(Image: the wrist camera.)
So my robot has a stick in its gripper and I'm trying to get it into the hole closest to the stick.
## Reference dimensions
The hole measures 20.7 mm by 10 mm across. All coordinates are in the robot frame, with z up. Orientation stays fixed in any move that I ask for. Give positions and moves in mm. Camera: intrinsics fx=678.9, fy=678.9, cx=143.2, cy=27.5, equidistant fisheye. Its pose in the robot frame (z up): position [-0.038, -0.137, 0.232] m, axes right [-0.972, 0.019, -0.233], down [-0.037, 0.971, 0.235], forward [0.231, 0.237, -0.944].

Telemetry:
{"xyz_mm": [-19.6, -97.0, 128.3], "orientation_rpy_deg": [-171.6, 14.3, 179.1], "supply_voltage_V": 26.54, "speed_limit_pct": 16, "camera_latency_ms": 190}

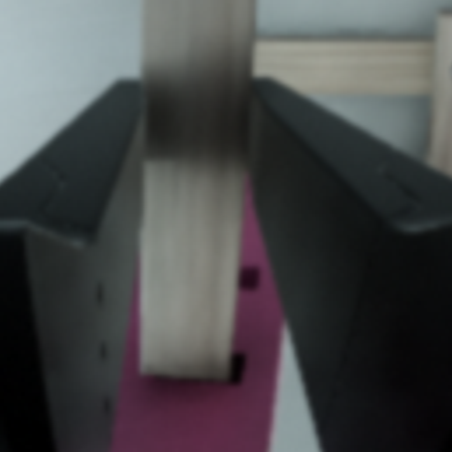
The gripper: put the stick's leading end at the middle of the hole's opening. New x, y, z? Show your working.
Now at [-19.6, -97.0, 128.3]
Move by [-1.3, 1.0, -2.4]
x: -19.6 - 1.3 = -20.9
y: -97.0 + 1.0 = -96.0
z: 128.3 - 2.4 = 125.9
So: [-20.9, -96.0, 125.9]
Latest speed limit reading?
16%
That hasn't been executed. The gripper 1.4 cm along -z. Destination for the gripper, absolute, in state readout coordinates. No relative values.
[-19.6, -97.0, 114.3]
